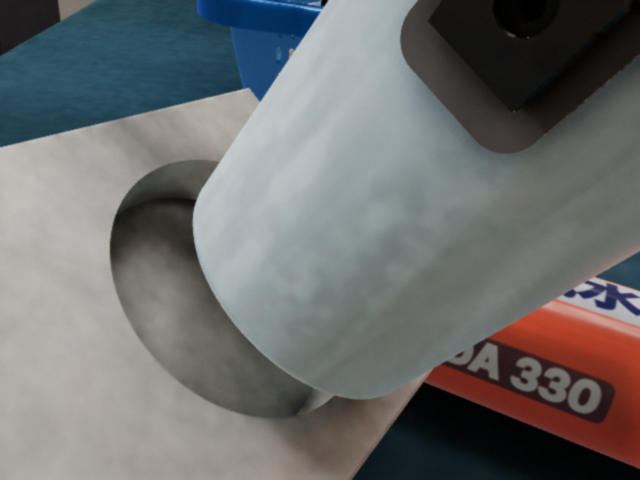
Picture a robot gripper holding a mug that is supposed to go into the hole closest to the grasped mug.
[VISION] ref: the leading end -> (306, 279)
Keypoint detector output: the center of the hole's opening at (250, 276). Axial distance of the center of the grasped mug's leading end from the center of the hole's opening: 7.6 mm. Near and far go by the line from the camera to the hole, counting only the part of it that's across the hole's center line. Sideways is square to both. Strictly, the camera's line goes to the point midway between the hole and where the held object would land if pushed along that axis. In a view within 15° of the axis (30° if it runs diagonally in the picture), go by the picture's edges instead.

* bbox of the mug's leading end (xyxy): [188, 178, 403, 402]
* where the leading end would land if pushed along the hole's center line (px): (287, 294)

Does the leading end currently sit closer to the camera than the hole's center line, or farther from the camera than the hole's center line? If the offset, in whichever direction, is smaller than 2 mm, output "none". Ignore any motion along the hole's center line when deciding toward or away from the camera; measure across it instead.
farther

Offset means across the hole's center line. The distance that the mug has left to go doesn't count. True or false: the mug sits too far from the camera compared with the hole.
True

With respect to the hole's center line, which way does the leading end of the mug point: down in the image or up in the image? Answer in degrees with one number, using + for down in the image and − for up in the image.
3.3

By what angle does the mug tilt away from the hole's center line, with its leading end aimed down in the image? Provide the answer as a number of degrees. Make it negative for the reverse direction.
3.3
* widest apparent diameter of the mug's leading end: 273 px
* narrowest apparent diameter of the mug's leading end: 147 px
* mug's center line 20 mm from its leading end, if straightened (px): (361, 235)
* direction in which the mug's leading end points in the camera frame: [-0.63, 0.61, 0.48]

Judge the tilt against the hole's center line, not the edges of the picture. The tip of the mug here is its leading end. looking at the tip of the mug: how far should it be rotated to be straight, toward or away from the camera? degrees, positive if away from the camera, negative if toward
+10.0°

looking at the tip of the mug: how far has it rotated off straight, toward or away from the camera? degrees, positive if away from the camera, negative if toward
-10.0°
